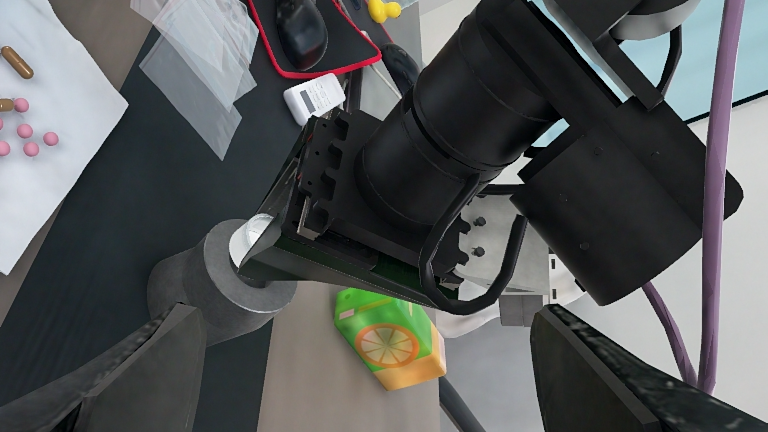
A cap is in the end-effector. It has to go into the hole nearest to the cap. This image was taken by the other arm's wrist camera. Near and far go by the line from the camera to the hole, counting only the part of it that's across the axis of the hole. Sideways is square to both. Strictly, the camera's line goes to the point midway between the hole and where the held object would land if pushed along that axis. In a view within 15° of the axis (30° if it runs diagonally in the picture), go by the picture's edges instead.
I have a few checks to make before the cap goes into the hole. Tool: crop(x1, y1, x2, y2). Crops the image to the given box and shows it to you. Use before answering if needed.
crop(180, 200, 310, 330)
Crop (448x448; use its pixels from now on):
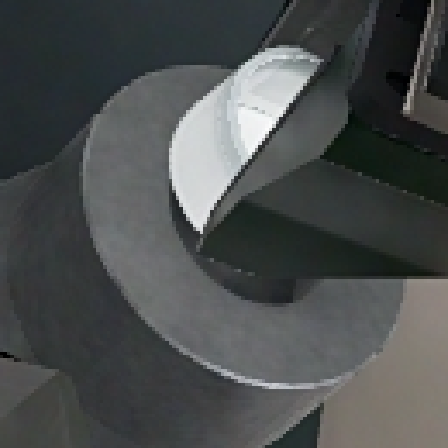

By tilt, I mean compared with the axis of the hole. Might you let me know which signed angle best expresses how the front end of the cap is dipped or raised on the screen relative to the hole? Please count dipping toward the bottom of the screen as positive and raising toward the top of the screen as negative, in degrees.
-5°

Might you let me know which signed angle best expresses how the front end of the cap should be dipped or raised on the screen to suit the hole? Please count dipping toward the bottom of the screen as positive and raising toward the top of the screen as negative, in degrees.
+5°

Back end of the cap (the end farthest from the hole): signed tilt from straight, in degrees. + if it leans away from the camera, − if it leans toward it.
-4°

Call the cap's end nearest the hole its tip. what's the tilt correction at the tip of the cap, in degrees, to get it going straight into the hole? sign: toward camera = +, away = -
+4°
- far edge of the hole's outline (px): [300, 174]

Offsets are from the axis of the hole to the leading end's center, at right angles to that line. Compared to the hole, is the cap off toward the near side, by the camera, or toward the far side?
Toward the near side, 3 mm.
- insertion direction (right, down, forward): [-0.62, 0.52, 0.59]
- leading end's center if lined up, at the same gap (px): [278, 196]
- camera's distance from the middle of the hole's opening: 43.8 cm
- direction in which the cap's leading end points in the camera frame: [-0.64, 0.43, 0.64]
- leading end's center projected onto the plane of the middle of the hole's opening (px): [219, 207]
